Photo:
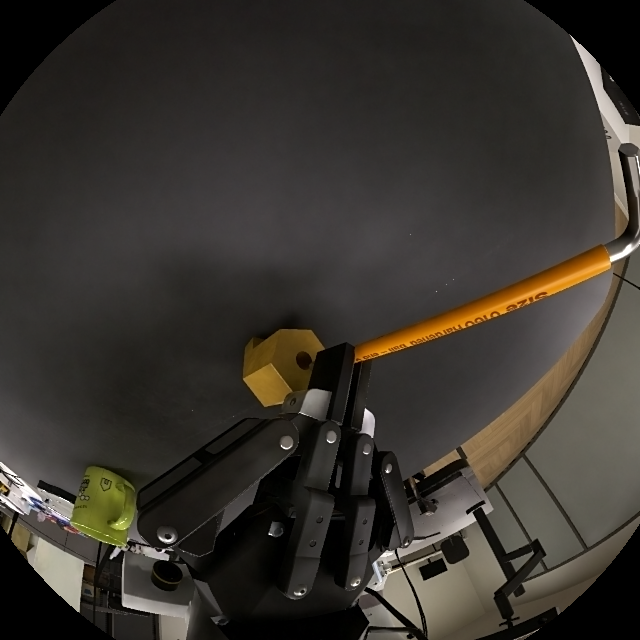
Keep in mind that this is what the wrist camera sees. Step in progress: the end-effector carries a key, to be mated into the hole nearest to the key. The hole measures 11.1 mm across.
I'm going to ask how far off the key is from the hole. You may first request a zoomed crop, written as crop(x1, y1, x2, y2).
crop(260, 320, 360, 420)
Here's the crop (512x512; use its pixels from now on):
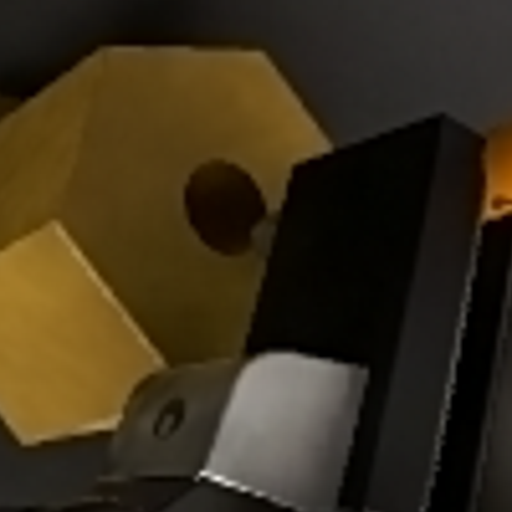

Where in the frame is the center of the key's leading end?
(269, 243)

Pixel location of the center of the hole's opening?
(227, 208)

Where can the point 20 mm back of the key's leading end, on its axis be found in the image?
(393, 205)

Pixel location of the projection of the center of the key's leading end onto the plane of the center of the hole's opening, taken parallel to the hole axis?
(258, 248)

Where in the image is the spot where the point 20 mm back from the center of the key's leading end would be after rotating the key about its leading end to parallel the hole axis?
(394, 187)

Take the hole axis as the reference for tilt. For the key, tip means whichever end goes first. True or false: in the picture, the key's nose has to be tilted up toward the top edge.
False

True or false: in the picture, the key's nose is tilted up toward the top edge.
True

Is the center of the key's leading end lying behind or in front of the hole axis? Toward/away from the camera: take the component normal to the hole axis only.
behind

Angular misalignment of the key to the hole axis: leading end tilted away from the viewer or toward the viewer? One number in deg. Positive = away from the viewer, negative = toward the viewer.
4

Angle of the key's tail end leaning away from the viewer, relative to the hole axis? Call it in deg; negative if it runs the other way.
-4
